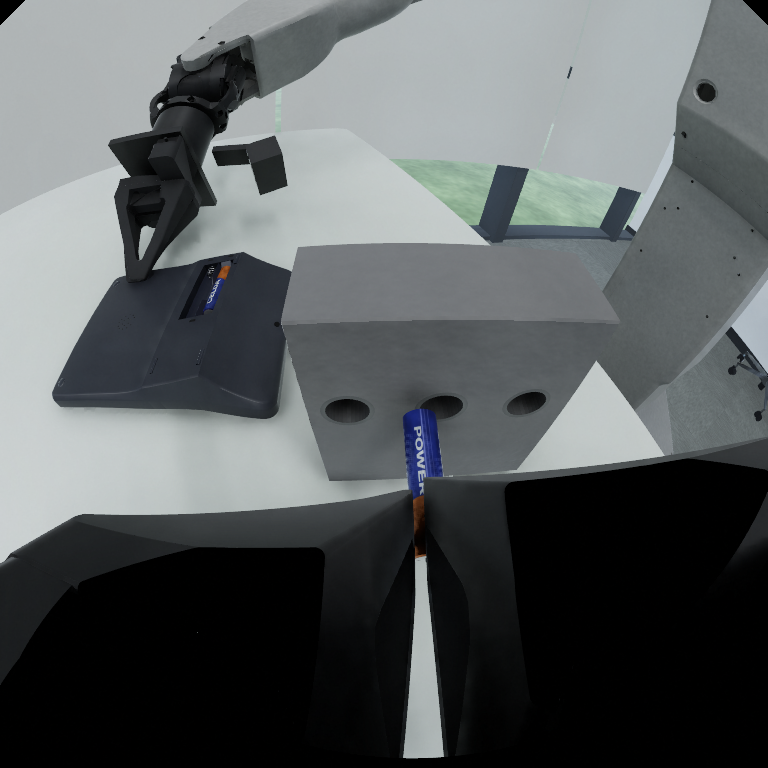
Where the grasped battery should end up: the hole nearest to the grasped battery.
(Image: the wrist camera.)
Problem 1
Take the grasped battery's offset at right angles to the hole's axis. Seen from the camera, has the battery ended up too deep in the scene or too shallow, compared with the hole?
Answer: Too shallow

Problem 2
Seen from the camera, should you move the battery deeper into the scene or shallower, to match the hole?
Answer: Deeper

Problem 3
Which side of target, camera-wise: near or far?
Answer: Near.

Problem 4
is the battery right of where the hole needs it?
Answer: no
